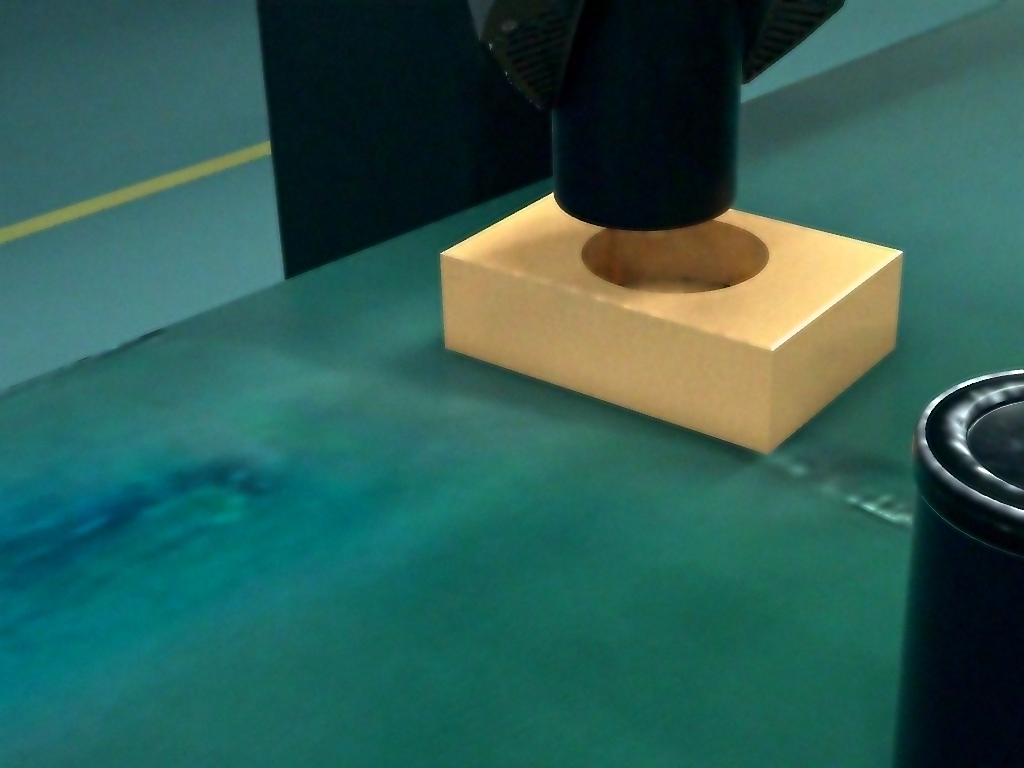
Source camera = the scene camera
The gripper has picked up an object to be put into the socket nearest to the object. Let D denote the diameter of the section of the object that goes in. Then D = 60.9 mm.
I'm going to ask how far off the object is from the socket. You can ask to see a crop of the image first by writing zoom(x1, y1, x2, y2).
zoom(460, 0, 880, 420)
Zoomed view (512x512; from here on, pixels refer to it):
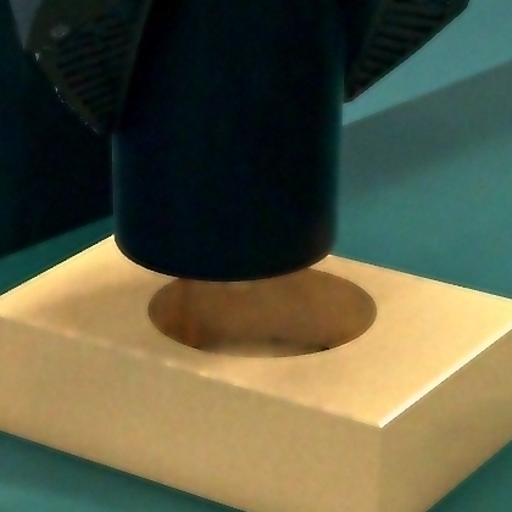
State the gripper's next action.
Shift the object 10.0 mm right and 4.7 mm closer to the camera. Then slide it straight in.
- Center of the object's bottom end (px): (225,236)
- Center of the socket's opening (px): (261,308)
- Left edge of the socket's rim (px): (147,308)
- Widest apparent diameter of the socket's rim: 229 px
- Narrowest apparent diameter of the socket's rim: 94 px
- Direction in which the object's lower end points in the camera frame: [0.03, 0.87, 0.48]
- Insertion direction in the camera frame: [0.03, 0.88, 0.48]
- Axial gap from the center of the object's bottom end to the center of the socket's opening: 19.2 mm
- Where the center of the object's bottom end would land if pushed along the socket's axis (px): (225,301)
